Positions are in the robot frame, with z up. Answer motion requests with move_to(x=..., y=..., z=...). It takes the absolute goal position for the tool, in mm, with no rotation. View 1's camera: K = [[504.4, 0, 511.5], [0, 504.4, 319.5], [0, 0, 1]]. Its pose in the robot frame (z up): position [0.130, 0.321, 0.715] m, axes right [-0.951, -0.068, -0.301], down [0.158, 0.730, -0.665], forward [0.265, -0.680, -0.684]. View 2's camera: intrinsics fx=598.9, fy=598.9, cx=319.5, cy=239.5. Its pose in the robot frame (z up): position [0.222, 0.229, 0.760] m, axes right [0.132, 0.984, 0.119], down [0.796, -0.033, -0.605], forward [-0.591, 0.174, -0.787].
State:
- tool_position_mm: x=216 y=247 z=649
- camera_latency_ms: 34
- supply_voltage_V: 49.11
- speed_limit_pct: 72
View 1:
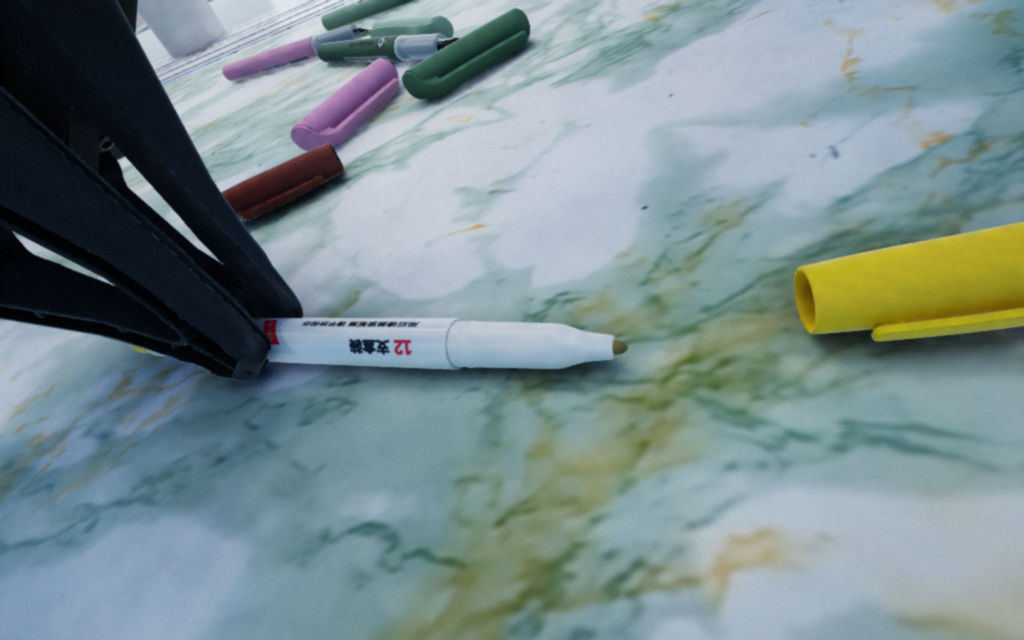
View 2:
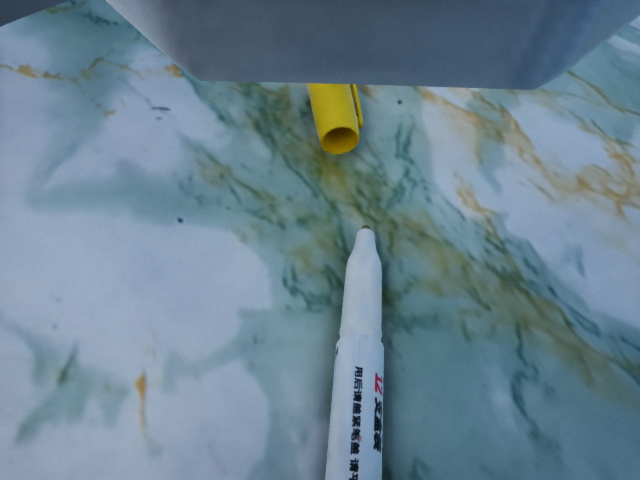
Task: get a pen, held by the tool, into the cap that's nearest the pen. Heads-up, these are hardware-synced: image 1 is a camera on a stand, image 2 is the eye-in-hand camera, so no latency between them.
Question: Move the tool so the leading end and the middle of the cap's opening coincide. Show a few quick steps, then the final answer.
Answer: Now at x=216 y=247 z=649
Move by x=-27 y=-3 z=2
x: 216 - 27 = 189
y: 247 - 3 = 244
z: 649 + 2 = 651
So: move_to(x=189, y=244, z=651)
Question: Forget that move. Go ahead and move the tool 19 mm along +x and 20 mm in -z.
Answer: move_to(x=235, y=247, z=629)
